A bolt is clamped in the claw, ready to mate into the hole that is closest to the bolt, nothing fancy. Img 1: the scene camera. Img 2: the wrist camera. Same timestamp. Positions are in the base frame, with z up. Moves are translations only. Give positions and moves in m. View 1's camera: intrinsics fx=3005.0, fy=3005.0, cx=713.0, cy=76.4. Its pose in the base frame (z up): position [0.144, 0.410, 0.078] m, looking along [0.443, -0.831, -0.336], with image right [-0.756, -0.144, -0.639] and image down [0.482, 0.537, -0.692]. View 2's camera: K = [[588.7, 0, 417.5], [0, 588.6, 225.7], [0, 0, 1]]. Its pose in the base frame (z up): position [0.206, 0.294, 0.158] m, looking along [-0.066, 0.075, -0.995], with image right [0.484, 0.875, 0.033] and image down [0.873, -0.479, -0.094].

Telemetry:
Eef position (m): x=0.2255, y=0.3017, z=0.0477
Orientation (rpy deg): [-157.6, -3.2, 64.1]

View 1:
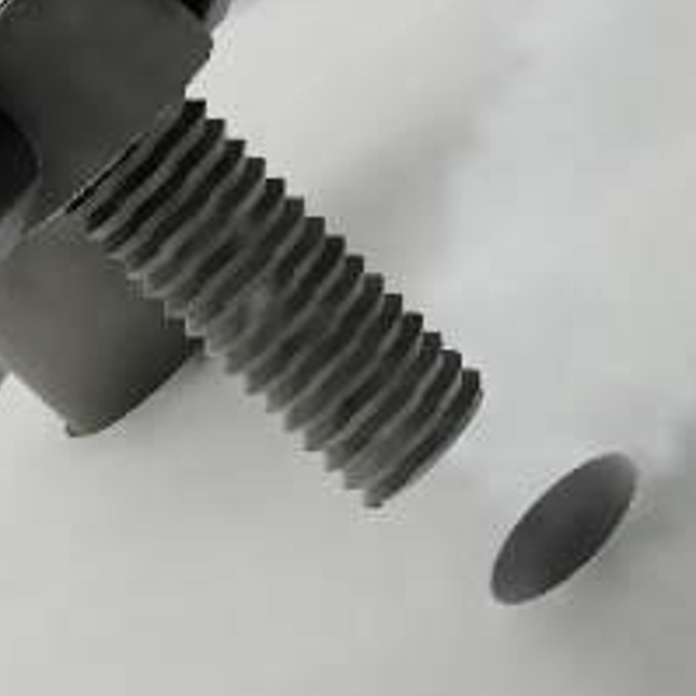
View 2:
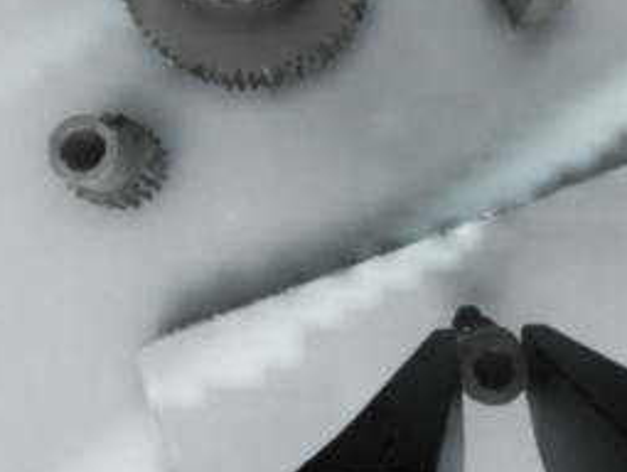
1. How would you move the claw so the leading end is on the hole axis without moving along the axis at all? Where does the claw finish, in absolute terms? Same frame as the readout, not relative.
x=0.2233, y=0.3018, z=0.0477

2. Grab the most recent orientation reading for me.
[-157.6, -3.2, 64.1]

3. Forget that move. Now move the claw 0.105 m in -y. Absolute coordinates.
x=0.2255, y=0.1967, z=0.0477
